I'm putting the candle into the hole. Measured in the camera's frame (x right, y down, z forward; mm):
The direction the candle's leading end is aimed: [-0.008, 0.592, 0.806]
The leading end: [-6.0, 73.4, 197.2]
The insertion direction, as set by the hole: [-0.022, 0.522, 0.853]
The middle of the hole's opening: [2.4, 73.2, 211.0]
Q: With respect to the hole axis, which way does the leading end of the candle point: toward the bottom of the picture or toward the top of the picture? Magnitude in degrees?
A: Down, 4.8 degrees
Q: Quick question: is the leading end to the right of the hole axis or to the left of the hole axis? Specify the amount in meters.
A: Left, 0.009 m
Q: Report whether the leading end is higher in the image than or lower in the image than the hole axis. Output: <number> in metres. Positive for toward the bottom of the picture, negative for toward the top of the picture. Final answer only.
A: 0.007
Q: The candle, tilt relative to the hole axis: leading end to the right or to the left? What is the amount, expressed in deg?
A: Right, 0.8 degrees
